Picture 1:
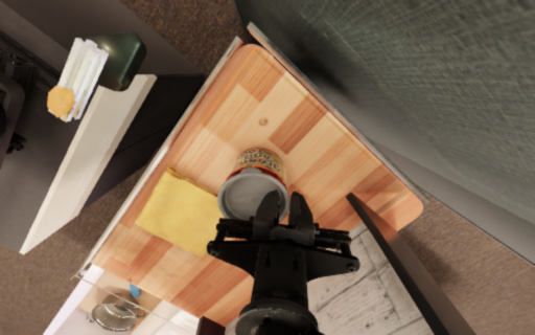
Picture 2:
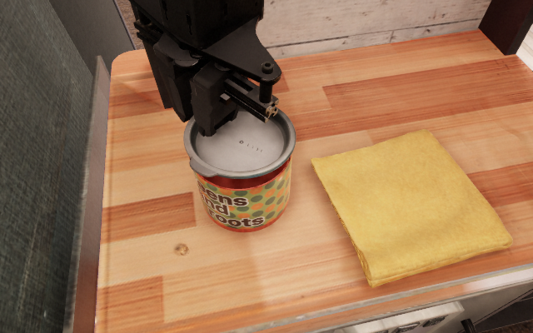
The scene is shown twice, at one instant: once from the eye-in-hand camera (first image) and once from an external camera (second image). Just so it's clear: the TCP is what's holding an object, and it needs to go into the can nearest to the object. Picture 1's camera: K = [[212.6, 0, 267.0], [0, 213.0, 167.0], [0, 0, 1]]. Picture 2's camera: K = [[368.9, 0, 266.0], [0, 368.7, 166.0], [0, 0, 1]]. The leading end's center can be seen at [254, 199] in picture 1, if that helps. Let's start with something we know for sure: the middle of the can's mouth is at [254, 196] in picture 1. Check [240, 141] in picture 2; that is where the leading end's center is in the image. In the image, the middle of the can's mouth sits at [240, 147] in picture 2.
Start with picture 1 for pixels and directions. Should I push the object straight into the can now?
No. Swing the object's back end 5° toward the viewer, pivoting on its leading end. Then push it straight in.
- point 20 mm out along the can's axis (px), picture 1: [252, 208]
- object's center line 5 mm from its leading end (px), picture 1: [253, 202]
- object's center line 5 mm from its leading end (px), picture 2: [240, 135]
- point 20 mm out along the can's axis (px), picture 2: [238, 124]
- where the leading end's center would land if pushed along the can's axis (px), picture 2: [241, 147]
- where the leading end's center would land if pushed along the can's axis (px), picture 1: [254, 196]
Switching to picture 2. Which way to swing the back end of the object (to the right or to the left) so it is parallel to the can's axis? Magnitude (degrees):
left, 3°
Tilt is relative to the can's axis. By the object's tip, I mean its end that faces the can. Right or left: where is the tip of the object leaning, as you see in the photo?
left
